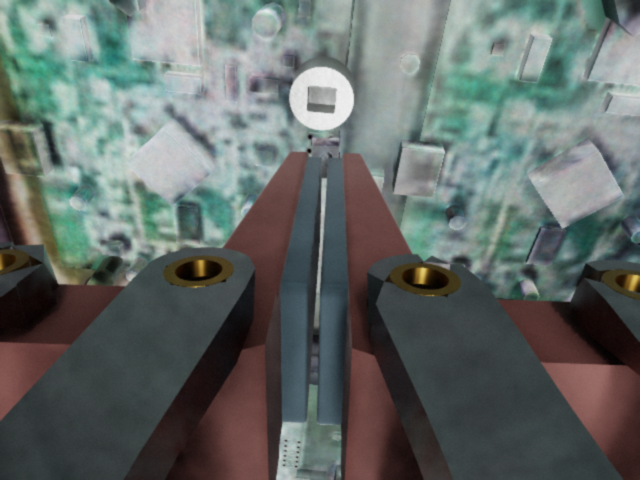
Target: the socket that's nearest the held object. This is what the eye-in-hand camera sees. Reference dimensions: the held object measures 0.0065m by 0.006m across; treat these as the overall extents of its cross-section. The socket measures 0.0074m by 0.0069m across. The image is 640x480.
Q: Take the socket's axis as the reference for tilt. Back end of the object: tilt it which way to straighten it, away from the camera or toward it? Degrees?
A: Toward the camera, 9°

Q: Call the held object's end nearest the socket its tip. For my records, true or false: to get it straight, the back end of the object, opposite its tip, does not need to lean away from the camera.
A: True

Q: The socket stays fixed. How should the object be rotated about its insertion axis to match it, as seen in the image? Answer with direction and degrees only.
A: clockwise 4 degrees

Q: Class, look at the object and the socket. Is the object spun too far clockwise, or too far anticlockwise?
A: anticlockwise

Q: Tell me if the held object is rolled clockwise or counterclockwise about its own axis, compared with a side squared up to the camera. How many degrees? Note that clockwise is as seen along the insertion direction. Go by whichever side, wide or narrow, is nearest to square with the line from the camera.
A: counterclockwise, 2 deg

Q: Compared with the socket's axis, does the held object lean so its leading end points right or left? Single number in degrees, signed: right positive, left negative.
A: -2

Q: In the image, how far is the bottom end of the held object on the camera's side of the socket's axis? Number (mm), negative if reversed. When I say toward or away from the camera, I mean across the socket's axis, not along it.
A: -3.1

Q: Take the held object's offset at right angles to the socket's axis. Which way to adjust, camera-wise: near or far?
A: Near.

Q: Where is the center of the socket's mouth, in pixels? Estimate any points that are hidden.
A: [321, 99]

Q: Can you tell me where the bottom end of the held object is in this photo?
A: [326, 145]

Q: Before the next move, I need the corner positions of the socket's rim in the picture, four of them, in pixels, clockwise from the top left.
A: [308, 85], [336, 88], [334, 113], [306, 111]

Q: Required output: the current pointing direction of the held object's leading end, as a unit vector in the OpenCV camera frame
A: [0.04, -0.70, 0.72]

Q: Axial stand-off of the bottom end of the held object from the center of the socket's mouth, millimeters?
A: 20.5 mm

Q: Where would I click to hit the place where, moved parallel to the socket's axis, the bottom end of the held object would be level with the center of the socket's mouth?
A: [329, 112]

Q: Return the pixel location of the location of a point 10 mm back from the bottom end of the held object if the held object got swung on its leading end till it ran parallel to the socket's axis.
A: [323, 164]

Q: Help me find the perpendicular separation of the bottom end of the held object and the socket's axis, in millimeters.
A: 4.0 mm
